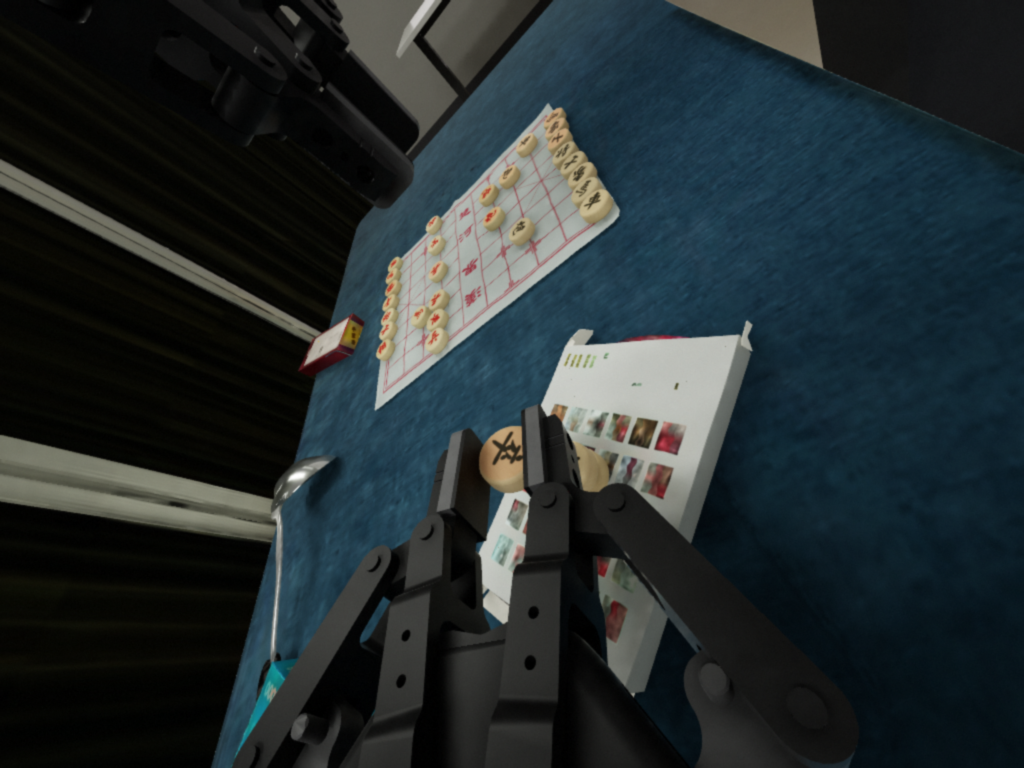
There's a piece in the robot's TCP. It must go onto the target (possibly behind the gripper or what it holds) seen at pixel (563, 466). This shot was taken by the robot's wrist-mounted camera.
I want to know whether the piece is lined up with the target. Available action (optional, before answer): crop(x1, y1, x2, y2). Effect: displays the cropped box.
crop(470, 390, 620, 540)
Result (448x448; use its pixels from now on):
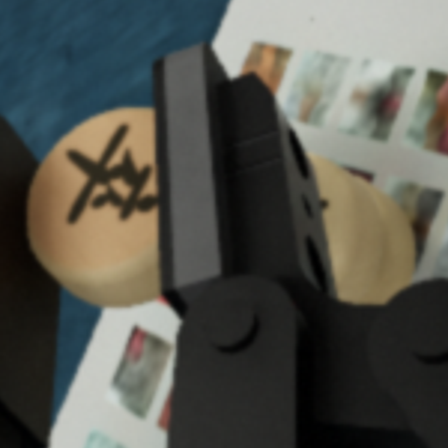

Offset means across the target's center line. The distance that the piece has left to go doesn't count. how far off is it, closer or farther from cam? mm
closer, 2 mm

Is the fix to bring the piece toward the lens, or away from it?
Away from the lens, 2 mm.

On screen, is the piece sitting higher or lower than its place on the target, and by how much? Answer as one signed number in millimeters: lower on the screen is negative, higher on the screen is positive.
-8 mm

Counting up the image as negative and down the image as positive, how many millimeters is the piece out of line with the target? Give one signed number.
+8 mm

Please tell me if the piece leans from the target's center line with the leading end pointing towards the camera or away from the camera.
away

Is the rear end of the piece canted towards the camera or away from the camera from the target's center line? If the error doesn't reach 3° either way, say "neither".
towards

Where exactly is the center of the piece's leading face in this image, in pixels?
(140, 222)

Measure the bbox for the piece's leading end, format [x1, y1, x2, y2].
[55, 141, 229, 312]

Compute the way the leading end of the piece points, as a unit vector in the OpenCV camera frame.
[0.43, 0.62, 0.66]

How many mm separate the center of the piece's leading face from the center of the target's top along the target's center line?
29 mm

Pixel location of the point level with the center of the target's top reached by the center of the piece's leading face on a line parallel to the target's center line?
(267, 281)

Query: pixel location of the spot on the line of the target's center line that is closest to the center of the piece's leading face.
(155, 164)
